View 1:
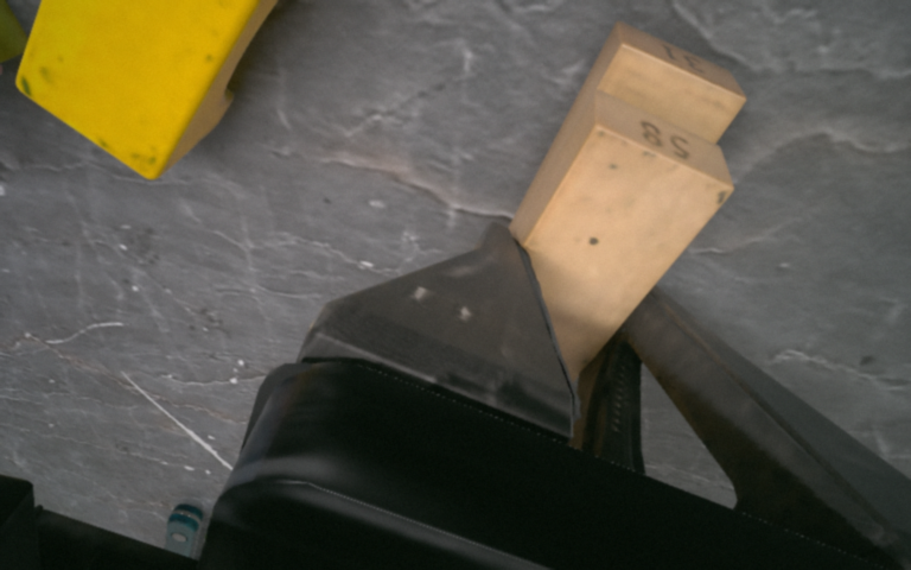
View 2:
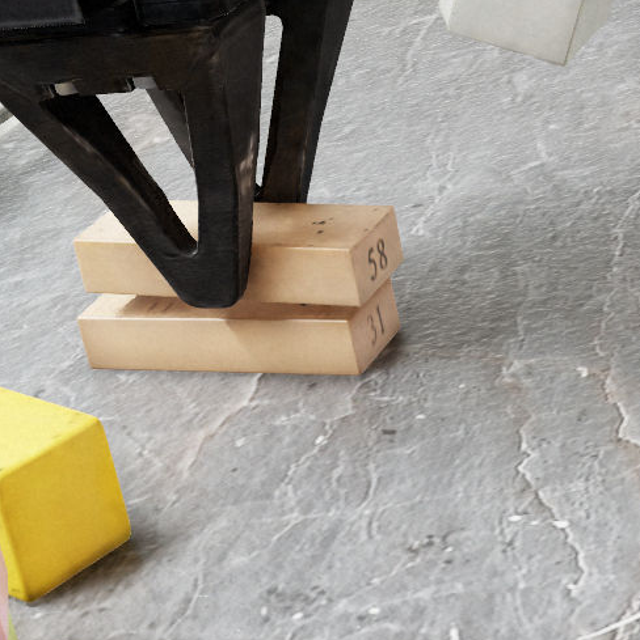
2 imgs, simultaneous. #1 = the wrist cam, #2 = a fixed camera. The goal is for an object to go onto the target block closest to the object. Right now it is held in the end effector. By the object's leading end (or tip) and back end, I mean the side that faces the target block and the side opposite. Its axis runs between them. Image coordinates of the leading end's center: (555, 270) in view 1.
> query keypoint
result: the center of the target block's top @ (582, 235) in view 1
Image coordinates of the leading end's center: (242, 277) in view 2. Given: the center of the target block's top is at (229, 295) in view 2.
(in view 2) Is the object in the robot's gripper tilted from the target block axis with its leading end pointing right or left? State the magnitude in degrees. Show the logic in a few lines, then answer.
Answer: Leading end at (242, 277)
10 mm back along its center line: (234, 239)
If it were straight, that would be at (232, 239)
The difference has a component of 1.2 px right
At about 4.24 px/mm, that's 1.2 / 4.24 = 0.3 mm
Its back end leans asin(0.3 / 10) = 2° that way, so its leading end points left
Final answer: left, 2°
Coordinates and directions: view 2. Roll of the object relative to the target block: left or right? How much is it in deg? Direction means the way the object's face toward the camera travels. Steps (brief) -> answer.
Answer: Across its leading end, its midline runs from (110, 271) to (383, 284)
Matched to the target block, that would run from (109, 273) to (385, 282)
So it's rolled about 1° left
Final answer: left, 1°
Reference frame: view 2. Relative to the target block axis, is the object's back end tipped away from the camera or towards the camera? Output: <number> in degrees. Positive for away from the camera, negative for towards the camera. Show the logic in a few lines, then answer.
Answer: Leading end at (242, 277)
10 mm back along its center line: (234, 239)
If it were straight, that would be at (232, 239)
The difference has a component of 0.3 px towards the camera
At about 1.53 px/mm, that's 0.3 / 1.53 = 0.2 mm
Its back end leans asin(0.2 / 10) = 1° that way, so its leading end points away from the camera
Final answer: -1
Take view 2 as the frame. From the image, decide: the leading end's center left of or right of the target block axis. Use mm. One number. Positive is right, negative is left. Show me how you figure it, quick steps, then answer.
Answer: Leading end at (242, 277), target block at (229, 295)
Gap along the axis ≈ 6.3 mm
Pushed straight on, it lands at (247, 301)
Its miss has a component of 16.2 px right
Scale that way ≈ 4.17 px/mm
Offset = 16.2 / 4.17 = 3.9 mm
Final answer: +3.9
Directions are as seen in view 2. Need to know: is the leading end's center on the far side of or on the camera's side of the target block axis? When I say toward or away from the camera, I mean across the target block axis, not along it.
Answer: camera's side
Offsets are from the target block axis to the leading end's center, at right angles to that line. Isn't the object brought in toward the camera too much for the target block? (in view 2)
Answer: Yes
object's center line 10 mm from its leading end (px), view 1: (554, 302)
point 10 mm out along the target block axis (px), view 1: (583, 263)
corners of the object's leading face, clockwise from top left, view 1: (595, 86), (721, 145), (529, 393), (439, 358)
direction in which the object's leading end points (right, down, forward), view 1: [0.16, -0.63, 0.76]
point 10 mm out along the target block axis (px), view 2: (220, 258)
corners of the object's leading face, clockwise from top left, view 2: (84, 293), (135, 251), (405, 261), (361, 307)
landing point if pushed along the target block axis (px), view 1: (556, 253)
